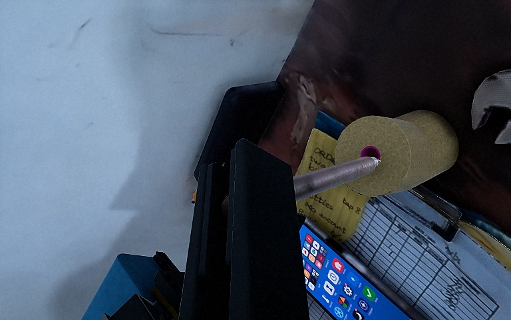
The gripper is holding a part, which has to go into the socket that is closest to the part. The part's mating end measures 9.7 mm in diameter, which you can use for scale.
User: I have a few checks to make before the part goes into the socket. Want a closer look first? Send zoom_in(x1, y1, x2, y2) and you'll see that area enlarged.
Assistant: zoom_in(330, 110, 430, 210)
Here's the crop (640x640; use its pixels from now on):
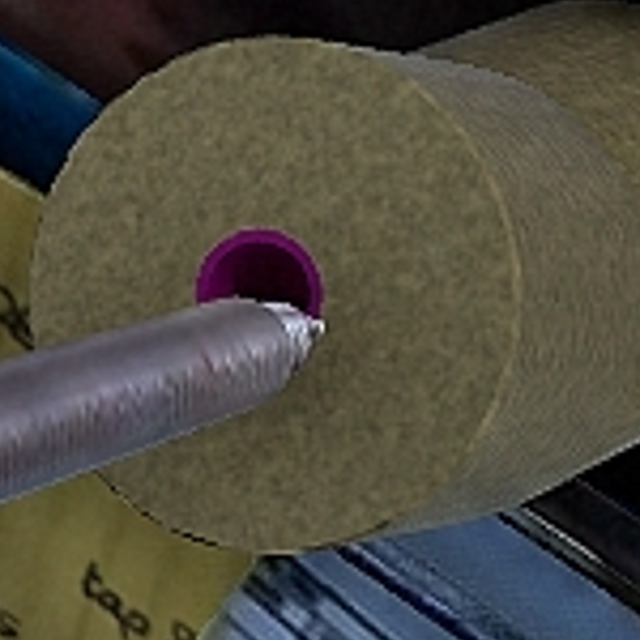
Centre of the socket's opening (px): (258, 295)
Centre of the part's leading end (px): (319, 326)
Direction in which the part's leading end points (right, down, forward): [0.57, -0.11, 0.81]
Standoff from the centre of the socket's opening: 3 mm
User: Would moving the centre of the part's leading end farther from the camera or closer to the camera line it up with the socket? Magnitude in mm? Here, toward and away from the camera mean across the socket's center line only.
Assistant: 7 mm farther
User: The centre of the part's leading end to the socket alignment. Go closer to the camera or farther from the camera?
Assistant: Farther
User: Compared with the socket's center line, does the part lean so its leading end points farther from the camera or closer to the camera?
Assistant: Farther
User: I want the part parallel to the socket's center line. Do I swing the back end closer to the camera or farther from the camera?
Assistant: Farther
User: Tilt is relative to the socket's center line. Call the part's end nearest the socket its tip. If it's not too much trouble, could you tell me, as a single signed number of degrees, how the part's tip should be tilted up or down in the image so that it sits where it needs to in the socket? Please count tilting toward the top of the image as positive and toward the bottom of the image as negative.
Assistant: -5.5°
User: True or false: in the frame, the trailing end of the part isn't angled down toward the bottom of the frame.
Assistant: False
